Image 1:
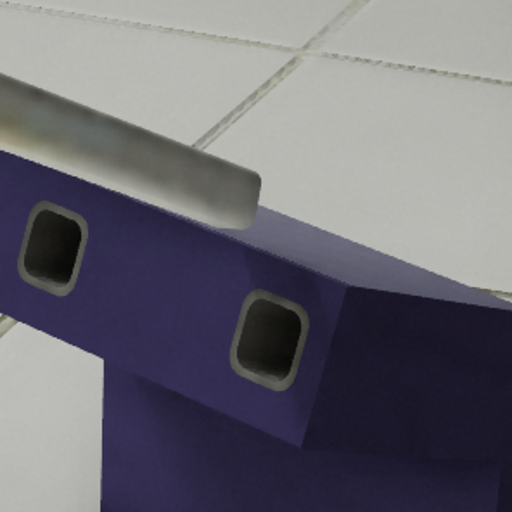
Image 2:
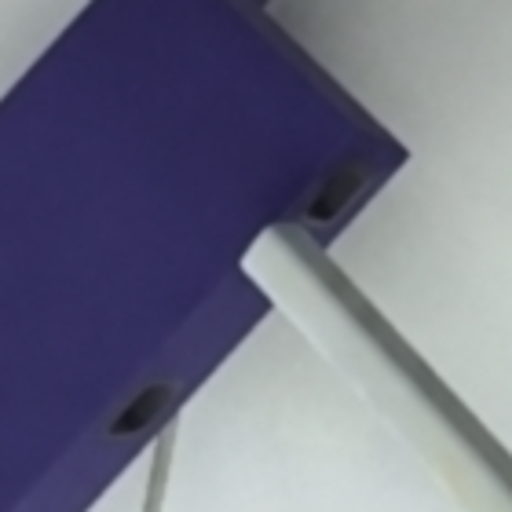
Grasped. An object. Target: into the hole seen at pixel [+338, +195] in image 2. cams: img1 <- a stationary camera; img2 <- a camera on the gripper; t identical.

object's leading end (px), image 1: (235, 199)
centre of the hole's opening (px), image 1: (268, 340)
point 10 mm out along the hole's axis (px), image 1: (180, 329)
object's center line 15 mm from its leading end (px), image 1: (102, 149)
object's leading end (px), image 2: (272, 245)
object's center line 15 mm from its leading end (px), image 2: (387, 372)
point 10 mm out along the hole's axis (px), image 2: (415, 271)
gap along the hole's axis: 0.003 m
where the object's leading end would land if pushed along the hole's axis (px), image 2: (250, 223)
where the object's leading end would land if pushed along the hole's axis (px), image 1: (258, 203)
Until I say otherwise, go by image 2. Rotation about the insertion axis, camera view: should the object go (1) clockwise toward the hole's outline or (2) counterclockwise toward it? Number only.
1
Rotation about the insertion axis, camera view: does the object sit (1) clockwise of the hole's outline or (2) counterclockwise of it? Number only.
2
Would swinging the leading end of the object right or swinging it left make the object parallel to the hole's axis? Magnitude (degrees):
1° left
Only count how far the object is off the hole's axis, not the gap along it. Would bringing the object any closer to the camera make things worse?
Yes
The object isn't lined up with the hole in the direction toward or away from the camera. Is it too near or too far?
Too near
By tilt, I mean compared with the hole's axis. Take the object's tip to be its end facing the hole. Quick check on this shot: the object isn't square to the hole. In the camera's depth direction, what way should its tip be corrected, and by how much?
Toward the camera, 7°
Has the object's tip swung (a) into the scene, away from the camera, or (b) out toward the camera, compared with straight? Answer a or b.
a
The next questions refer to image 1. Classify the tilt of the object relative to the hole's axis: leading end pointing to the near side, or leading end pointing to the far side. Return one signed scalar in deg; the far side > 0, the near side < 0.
1
